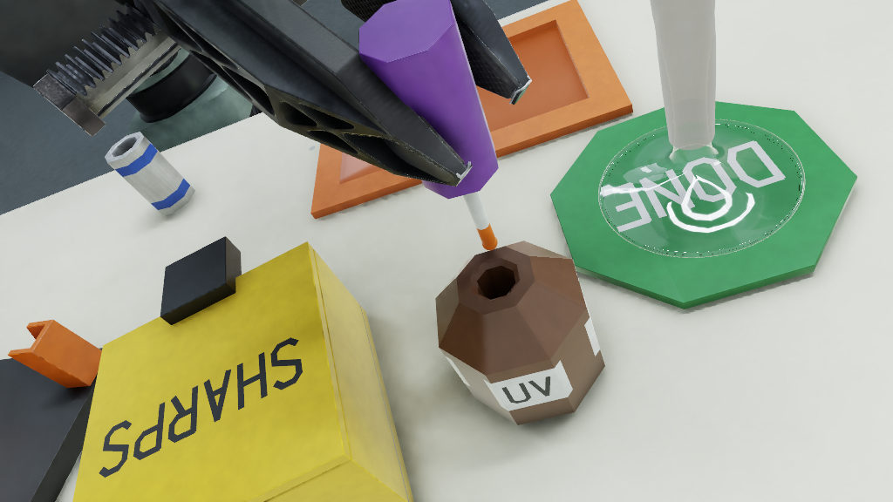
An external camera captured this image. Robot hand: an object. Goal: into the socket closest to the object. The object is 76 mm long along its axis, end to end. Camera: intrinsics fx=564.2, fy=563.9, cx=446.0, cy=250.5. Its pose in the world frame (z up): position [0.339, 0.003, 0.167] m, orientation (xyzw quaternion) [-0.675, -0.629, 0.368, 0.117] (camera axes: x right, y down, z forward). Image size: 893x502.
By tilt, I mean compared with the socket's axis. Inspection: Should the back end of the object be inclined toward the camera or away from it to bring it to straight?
The back end should be inclined 9° away from the camera.

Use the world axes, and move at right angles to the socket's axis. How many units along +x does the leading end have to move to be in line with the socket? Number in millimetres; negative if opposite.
10

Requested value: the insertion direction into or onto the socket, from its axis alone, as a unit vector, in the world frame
[0.00, 0.00, -1.00]

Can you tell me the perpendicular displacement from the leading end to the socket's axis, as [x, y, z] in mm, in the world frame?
[10.4, 0.3, 0.0]

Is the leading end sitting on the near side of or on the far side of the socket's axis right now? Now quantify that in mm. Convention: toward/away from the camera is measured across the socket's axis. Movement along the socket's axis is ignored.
far side, 10 mm

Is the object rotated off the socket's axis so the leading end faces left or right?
left

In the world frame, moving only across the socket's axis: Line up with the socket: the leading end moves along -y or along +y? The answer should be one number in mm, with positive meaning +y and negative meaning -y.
0
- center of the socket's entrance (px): (494, 279)
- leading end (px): (491, 246)
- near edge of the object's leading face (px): (494, 252)
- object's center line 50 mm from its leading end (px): (443, 126)
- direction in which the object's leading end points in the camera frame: [0.27, 0.52, 0.81]
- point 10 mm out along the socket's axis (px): (483, 257)
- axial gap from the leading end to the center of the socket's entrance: 2 mm
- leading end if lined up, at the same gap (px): (492, 274)
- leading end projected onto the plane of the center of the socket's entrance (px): (493, 251)
